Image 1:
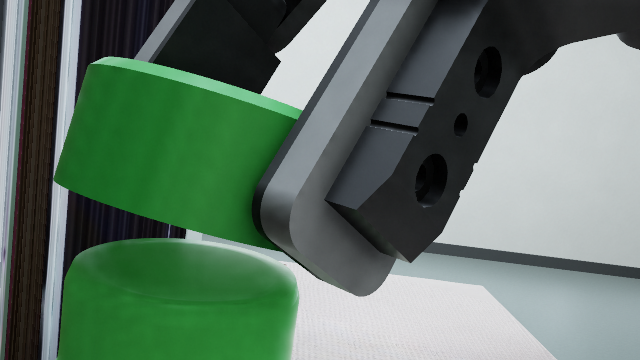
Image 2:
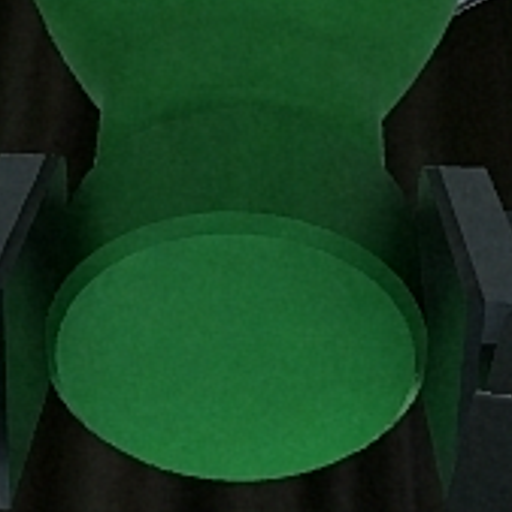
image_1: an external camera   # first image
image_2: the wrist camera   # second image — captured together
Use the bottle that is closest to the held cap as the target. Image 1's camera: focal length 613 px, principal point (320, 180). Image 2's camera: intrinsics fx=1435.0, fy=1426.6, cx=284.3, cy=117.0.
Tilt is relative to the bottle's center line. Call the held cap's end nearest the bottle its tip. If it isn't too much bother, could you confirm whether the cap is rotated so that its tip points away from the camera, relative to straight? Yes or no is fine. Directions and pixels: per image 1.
No

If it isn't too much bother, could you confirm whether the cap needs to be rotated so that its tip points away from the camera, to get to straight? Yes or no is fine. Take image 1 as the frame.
Yes

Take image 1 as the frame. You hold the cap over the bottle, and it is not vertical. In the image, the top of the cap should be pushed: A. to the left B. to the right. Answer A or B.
A

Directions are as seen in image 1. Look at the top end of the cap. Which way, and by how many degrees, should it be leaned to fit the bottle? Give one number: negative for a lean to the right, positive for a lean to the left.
+10°

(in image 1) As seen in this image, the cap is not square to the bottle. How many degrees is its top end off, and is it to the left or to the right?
10 degrees, to the right
